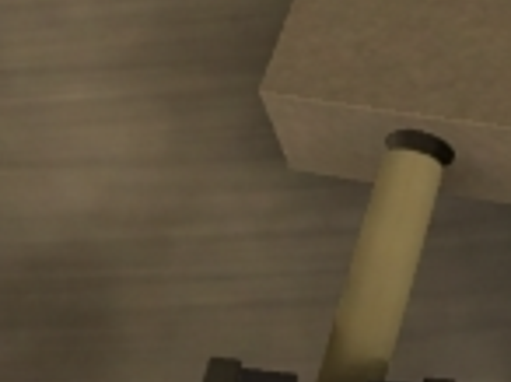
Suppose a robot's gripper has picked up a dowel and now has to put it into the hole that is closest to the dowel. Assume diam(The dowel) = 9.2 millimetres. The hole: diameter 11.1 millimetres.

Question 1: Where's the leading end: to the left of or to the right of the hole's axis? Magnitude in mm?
0 mm
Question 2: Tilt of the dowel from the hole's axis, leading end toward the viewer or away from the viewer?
Toward
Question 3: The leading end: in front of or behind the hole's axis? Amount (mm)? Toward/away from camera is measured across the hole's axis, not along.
In front, 3 mm
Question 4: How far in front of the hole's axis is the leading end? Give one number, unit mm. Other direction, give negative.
3
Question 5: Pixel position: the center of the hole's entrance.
(420, 149)
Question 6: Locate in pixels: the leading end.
(413, 160)
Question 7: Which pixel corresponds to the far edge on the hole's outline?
(415, 165)
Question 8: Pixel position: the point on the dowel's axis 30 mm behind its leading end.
(360, 347)
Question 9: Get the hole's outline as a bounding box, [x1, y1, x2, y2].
[385, 128, 455, 168]
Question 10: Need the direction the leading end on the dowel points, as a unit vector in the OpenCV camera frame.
[0.25, -0.84, 0.47]
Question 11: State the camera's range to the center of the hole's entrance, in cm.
17.2 cm
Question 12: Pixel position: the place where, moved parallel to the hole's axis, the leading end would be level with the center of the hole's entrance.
(419, 140)
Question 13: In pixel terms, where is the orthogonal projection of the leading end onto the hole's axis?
(414, 169)
